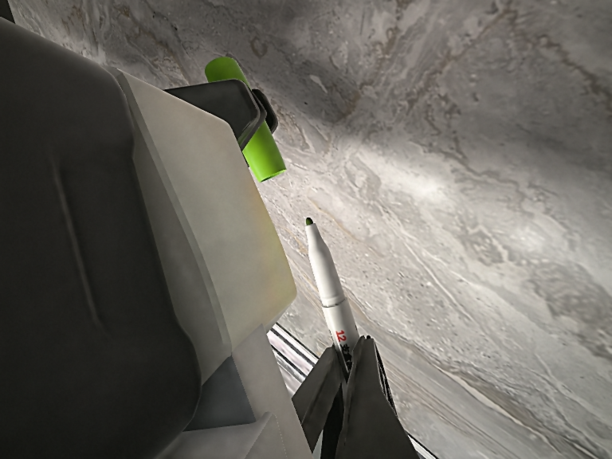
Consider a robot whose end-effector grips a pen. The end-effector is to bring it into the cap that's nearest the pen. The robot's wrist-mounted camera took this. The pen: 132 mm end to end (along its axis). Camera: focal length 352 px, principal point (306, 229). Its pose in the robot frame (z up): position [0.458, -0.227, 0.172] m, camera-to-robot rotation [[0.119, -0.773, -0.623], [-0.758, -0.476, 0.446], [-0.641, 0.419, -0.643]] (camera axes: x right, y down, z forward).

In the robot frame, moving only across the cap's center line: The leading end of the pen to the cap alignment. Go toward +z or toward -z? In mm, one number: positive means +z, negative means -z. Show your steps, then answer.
Move to the right ≈ -4.9 mm, along [0.44, -0.48, -0.76]
Move away from the viewer ≈ 0.1 mm, along [-0.56, 0.51, -0.65]
z: -4.9 × -0.76 + 0.1 × -0.65 = 3.7 mm
=> +3.7
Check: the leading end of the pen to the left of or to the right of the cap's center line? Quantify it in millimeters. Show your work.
Leading end at (307, 217), cap at (272, 176)
Gap along the axis ≈ 18.5 mm
Pushed straight in, it lands at (285, 170)
Its miss has a component of 13.7 px to the right
Scale that way ≈ 2.83 px/mm
Offset = 13.7 / 2.83 = 4.8 mm
=> 4.8 mm right
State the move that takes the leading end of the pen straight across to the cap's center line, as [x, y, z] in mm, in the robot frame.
[-2.2, 2.4, 3.6]
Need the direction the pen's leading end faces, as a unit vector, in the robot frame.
[0.75, 0.64, -0.15]
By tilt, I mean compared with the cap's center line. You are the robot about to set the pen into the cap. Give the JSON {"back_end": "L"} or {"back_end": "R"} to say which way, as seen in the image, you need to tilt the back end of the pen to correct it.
{"back_end": "R"}
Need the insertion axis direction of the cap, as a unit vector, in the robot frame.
[0.70, 0.71, -0.04]
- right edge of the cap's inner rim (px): (285, 170)
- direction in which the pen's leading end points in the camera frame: [-0.30, -0.95, -0.08]
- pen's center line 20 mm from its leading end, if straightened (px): (331, 266)
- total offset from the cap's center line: 4.9 mm
